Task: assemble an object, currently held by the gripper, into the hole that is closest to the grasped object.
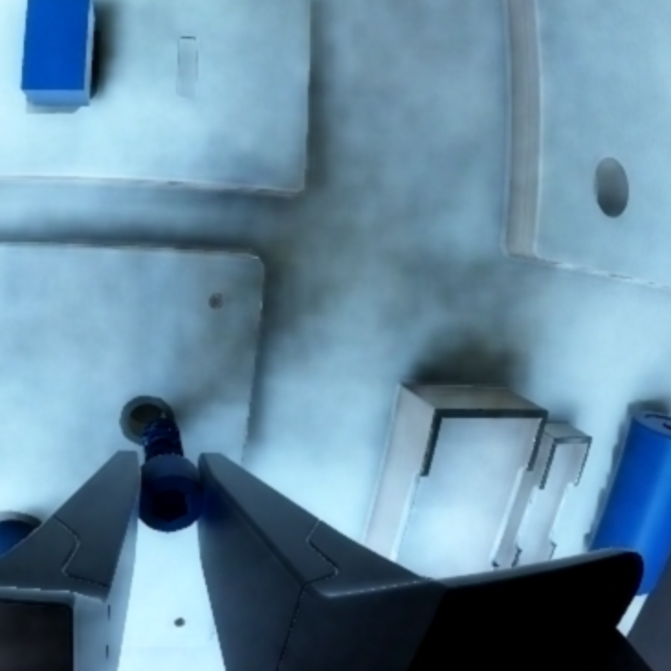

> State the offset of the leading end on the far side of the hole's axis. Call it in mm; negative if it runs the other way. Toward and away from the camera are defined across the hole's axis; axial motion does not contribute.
+1.6
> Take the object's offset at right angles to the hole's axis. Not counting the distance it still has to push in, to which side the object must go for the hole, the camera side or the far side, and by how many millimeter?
To the camera side, 1.6 mm.
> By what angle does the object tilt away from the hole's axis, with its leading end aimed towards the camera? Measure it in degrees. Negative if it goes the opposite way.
+5.4
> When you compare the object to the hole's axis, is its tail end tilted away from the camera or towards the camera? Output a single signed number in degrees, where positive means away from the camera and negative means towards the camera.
+5.4
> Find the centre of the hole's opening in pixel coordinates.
(147, 421)
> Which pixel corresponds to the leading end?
(161, 433)
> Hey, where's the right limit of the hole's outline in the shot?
(166, 418)
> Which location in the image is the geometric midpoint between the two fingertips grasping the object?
(160, 476)
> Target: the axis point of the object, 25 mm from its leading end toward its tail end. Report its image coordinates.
(169, 495)
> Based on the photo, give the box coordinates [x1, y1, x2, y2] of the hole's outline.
[128, 403, 166, 438]
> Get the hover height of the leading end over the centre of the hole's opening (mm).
4.5 mm
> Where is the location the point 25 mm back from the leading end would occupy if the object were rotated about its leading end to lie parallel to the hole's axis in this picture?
(169, 484)
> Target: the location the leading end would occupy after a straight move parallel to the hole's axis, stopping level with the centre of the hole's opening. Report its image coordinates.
(159, 426)
